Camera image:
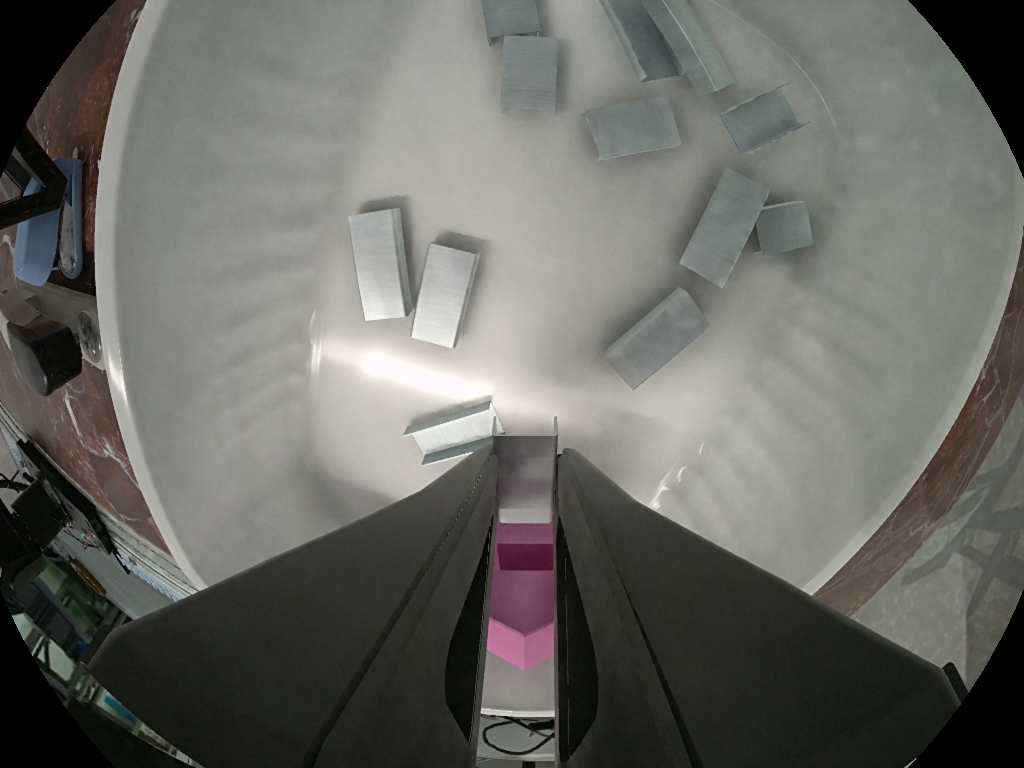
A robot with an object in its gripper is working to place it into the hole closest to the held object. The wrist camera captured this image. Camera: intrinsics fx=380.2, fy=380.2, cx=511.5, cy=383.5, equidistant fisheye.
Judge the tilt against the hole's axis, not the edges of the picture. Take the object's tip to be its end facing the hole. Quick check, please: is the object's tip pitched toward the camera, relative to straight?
No
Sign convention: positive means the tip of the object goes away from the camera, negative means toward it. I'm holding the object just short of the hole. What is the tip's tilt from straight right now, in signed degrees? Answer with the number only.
7
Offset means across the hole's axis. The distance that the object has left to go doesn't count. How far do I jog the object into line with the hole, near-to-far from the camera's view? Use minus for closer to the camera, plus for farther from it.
-2.2 mm
